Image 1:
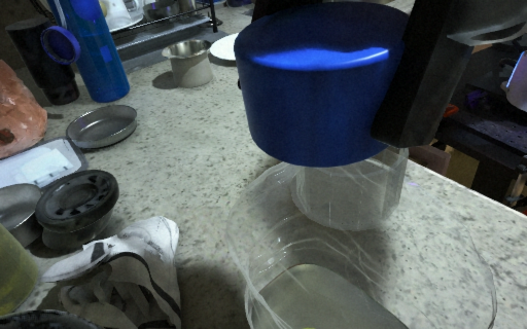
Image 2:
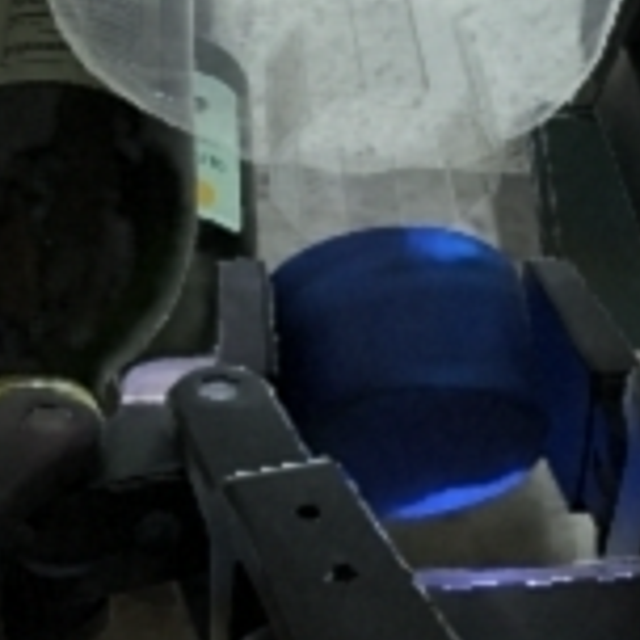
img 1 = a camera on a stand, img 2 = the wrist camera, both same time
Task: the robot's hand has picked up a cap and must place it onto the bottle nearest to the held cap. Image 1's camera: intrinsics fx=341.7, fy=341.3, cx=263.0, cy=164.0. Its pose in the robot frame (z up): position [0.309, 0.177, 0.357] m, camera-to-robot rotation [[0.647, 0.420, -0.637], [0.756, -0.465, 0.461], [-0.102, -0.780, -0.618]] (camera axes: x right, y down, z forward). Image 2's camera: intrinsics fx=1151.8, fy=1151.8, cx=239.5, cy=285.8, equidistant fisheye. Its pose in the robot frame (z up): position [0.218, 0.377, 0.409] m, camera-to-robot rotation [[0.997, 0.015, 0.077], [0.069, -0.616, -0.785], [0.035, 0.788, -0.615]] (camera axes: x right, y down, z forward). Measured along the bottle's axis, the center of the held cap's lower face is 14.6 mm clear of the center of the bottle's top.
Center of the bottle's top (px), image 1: (350, 141)
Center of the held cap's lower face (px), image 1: (323, 121)
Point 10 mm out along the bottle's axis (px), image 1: (351, 115)
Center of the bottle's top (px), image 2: (387, 174)
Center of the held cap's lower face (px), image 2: (387, 306)
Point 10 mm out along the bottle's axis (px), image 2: (395, 224)
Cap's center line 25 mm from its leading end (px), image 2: (403, 452)
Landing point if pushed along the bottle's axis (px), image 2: (376, 233)
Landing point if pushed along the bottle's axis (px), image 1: (323, 161)
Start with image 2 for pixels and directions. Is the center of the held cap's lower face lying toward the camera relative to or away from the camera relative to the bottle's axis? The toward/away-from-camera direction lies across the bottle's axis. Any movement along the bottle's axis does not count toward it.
Away
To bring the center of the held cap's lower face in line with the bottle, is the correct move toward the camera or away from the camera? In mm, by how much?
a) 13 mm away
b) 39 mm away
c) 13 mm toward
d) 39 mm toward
c
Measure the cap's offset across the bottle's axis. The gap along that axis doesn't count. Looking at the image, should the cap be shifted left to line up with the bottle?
No
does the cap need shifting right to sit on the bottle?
yes
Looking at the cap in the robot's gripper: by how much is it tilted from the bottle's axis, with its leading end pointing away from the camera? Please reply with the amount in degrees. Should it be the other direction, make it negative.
-2
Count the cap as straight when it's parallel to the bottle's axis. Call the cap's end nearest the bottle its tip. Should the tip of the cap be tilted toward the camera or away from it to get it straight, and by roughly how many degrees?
Away from the camera, 2°
